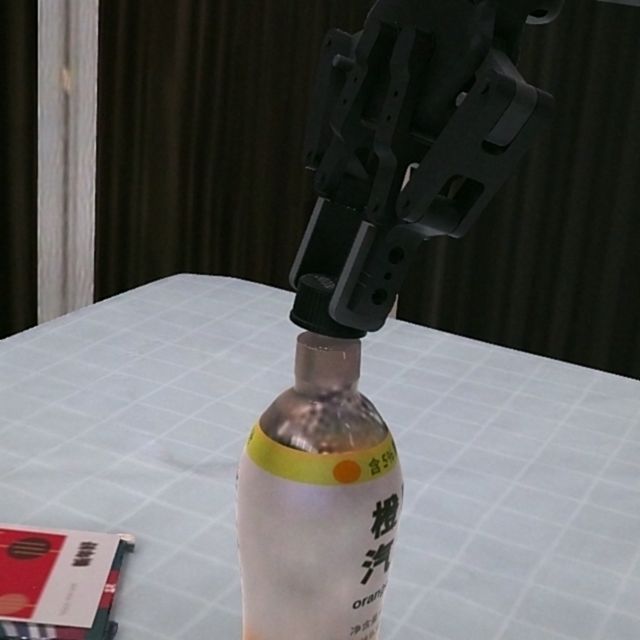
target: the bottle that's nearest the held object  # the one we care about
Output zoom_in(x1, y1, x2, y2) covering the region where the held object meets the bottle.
zoom_in(260, 260, 410, 410)
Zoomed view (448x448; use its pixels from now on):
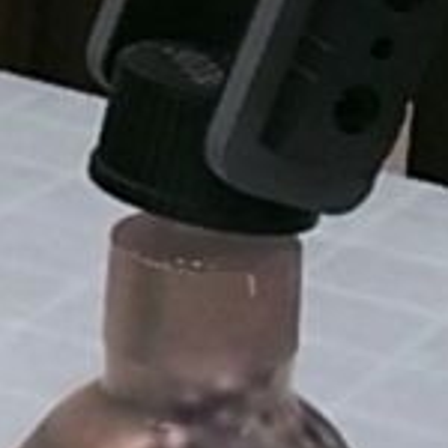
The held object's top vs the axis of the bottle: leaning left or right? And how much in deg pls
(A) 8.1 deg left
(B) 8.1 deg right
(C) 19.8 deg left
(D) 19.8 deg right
B
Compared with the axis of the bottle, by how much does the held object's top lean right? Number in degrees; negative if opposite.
8.1
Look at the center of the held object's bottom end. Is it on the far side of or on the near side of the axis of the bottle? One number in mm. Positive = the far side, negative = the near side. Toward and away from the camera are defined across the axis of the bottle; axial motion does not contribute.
2
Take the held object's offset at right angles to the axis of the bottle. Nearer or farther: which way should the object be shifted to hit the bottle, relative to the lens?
Nearer
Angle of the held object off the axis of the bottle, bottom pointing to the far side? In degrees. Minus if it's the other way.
-4.6
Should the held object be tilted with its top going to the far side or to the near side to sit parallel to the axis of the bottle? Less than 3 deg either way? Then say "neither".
Near side
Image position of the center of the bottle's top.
(206, 240)
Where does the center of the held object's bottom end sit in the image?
(202, 196)
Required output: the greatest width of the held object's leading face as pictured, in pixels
238 px
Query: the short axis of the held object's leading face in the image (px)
62 px
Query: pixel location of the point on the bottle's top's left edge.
(108, 232)
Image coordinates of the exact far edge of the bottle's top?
(209, 206)
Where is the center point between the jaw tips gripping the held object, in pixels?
(232, 97)
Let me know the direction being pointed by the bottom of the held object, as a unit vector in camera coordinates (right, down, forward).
[-0.21, 0.94, 0.26]
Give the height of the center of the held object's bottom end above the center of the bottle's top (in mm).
5 mm
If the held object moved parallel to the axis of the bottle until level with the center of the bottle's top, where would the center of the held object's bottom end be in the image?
(199, 235)
